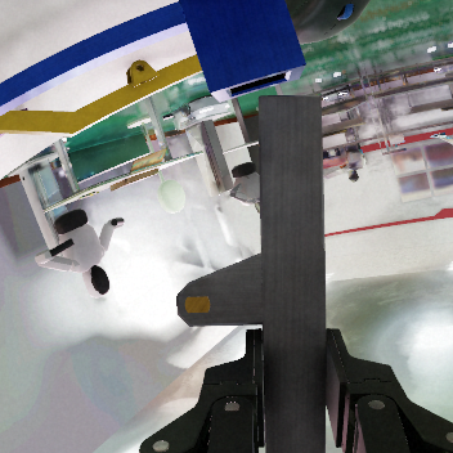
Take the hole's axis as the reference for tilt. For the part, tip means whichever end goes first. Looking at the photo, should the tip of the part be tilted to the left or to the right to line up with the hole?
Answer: To the left.
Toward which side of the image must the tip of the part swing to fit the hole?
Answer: Left
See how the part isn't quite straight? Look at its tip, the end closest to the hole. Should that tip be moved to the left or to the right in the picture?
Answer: Left
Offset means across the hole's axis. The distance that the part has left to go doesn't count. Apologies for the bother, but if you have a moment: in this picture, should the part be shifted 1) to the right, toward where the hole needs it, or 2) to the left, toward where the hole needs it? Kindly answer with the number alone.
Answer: 2
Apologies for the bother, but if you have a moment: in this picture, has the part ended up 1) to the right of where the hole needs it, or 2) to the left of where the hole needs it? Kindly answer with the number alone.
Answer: 1
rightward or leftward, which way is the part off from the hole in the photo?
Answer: rightward
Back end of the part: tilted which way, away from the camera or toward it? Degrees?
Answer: Toward the camera, 15.4°
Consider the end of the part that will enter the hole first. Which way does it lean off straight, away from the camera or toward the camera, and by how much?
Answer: Away from the camera, 15.4°
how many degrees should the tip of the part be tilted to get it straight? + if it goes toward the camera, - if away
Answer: +15.4°
